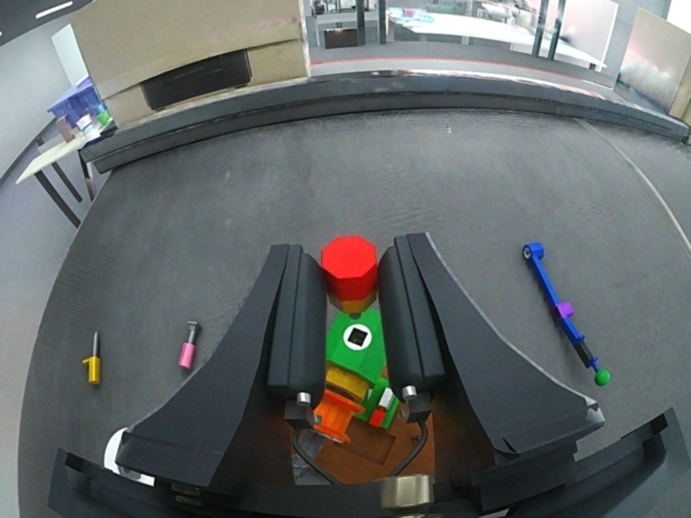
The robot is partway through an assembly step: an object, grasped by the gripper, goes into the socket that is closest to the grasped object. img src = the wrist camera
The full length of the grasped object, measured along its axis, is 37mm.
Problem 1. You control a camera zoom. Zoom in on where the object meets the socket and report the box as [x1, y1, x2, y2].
[310, 260, 410, 360]
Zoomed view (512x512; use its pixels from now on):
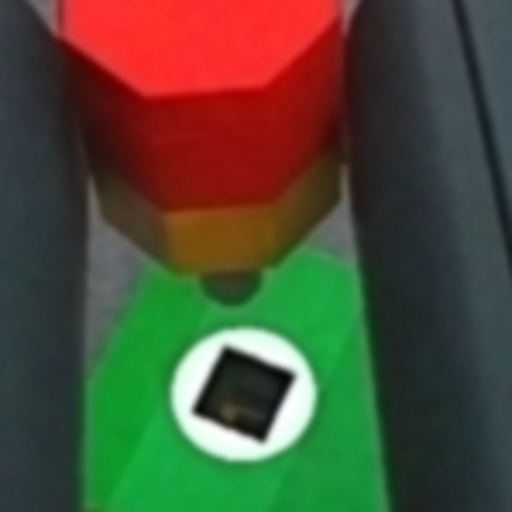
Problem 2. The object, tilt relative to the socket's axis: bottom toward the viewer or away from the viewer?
Toward
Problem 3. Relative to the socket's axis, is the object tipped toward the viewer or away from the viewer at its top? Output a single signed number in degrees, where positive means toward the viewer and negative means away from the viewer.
-4
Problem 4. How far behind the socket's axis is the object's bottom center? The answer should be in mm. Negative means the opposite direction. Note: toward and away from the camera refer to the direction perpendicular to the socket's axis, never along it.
-1
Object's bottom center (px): x=232, y=288
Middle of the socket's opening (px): x=243, y=393
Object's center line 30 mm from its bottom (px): x=206, y=53
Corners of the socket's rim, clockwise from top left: x=226, y=349, x=291, y=375, x=261, y=438, x=195, y=410
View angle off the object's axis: 28 deg
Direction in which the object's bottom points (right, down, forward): [0.08, 0.63, 0.77]
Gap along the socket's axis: 25 mm
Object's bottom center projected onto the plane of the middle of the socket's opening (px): x=241, y=401
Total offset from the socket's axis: 1 mm
